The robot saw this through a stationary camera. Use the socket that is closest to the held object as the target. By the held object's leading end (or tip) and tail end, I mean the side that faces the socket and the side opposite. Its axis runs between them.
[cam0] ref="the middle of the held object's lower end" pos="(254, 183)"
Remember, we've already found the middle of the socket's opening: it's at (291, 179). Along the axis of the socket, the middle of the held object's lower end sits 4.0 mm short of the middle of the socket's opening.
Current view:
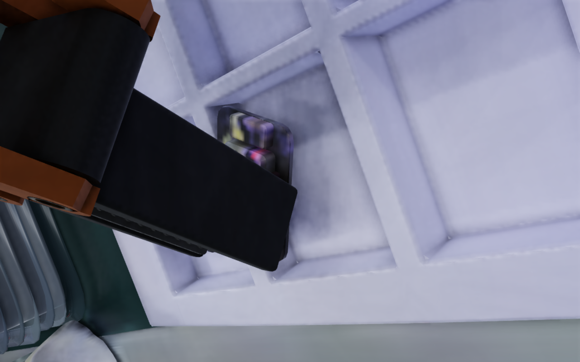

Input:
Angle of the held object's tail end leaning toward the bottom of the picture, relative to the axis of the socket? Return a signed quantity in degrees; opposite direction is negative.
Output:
0.9
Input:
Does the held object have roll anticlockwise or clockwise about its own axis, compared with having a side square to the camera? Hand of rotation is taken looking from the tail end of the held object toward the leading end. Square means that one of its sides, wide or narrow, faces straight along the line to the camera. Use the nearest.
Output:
clockwise
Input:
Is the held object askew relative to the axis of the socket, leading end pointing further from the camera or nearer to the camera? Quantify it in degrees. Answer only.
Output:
0.6° further
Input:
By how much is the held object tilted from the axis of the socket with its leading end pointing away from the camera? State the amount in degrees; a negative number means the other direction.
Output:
0.6
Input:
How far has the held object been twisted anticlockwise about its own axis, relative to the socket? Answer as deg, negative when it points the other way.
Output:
-31.4
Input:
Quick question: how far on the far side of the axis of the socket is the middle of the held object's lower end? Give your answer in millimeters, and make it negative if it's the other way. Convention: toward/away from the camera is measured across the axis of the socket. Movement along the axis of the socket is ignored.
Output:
9.9
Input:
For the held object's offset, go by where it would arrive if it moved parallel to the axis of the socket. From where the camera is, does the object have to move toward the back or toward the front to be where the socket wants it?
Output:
front
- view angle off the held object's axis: 48.7°
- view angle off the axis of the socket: 45.9°
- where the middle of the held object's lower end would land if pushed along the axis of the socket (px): (264, 179)
